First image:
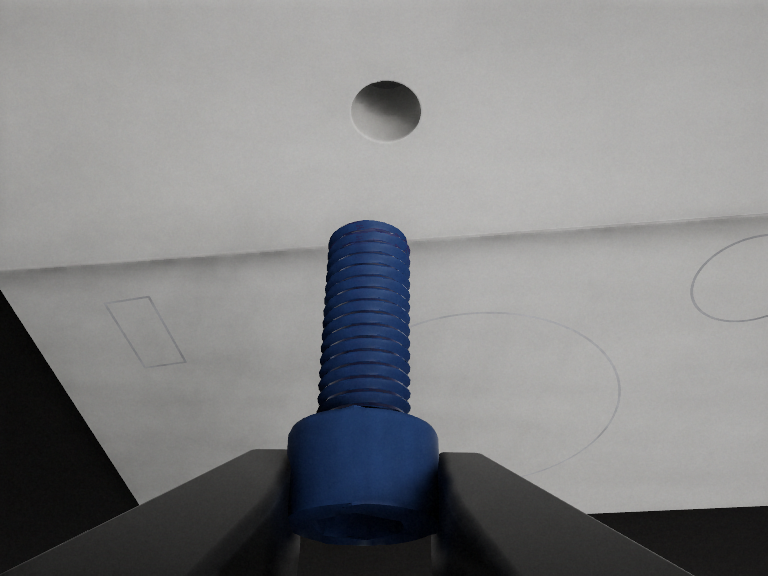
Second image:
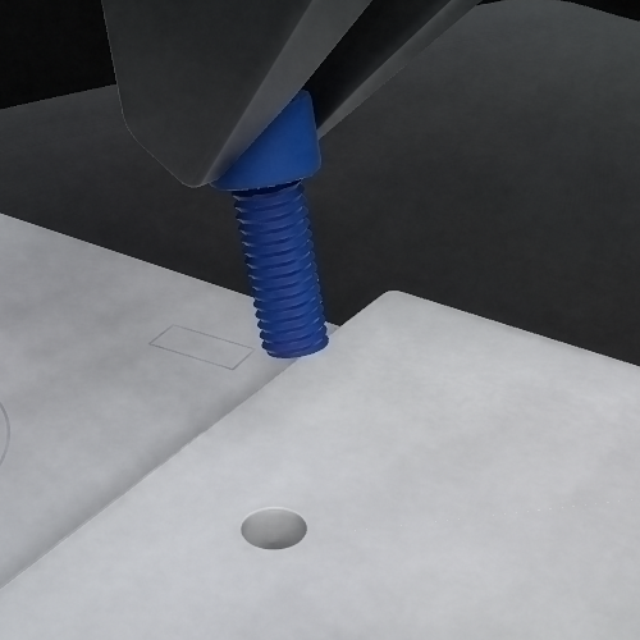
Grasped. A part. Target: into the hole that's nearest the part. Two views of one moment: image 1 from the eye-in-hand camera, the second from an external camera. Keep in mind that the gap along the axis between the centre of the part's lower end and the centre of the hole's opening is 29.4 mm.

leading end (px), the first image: (369, 244)
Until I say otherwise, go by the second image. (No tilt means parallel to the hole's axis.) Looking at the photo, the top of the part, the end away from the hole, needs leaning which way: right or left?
right
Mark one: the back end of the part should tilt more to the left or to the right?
right
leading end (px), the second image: (296, 345)
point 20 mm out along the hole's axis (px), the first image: (385, 208)
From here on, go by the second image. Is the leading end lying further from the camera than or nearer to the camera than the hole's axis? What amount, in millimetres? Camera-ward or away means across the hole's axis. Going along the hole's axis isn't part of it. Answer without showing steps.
nearer, 0.6 mm
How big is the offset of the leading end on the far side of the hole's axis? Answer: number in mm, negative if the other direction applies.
-0.6
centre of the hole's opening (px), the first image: (385, 112)
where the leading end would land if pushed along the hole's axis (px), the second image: (296, 530)
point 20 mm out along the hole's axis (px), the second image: (271, 408)
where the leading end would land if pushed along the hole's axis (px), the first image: (373, 93)
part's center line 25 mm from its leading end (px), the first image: (363, 488)
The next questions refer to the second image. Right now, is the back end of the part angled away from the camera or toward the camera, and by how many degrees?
Away from the camera, 9 degrees
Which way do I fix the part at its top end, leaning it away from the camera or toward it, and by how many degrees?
Toward the camera, 9°
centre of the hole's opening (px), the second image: (274, 527)
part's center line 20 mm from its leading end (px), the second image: (263, 178)
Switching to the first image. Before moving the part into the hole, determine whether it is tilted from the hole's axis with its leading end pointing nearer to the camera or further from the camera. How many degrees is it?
nearer, 13°
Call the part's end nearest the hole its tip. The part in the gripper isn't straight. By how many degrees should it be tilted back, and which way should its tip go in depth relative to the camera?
13°, tip away from the camera
